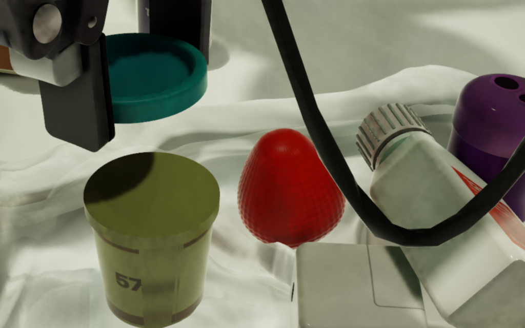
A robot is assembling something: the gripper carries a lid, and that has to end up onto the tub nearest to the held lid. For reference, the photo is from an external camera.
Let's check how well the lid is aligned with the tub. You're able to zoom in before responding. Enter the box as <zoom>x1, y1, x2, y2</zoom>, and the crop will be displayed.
<zoom>0, 0, 290, 290</zoom>
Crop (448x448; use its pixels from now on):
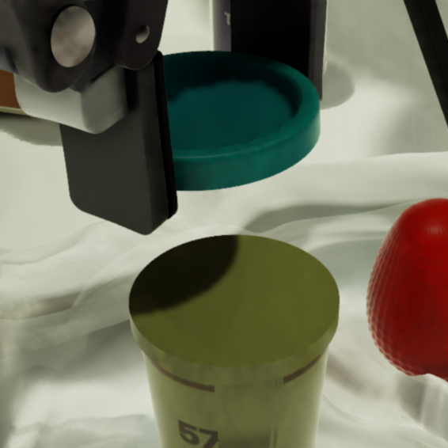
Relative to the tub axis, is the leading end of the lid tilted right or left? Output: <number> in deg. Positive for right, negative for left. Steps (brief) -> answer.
Leading end at [204, 130]
10 mm back along its center line: [200, 89]
If it were straight, that would be at [202, 89]
The difference has a component of 2.8 px left
At about 4.79 px/mm, that's 2.8 / 4.79 = 0.6 mm
Its top leans asin(0.6 / 10) = 3° that way, so its leading end points right
=> +3
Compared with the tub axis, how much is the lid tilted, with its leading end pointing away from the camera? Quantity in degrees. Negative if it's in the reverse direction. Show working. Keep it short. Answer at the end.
If it were straight, the lid would be seen about 59° from end-on
It's seen about 62° from end-on
Its top leans 62 - 59 = 3° farther from the camera, so its leading end points closer to the camera
=> -3
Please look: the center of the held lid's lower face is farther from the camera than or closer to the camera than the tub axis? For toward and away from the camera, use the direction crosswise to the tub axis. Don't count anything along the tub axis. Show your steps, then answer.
Leading end at [204, 130], tub at [235, 295]
Gap along the axis ≈ 30.9 mm
Pushed straight on, it lands at [209, 244]
Its miss has a component of 51.5 px farther from the camera
Scale that way ≈ 2.68 px/mm
Offset = 51.5 / 2.68 = 19.2 mm
=> Farther
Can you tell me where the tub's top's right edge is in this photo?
[339, 291]
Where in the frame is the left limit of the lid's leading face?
[85, 138]
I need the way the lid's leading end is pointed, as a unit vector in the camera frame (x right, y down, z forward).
[-0.01, 0.82, 0.58]
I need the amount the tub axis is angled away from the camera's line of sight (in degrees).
51
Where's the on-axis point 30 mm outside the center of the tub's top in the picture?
[233, 182]
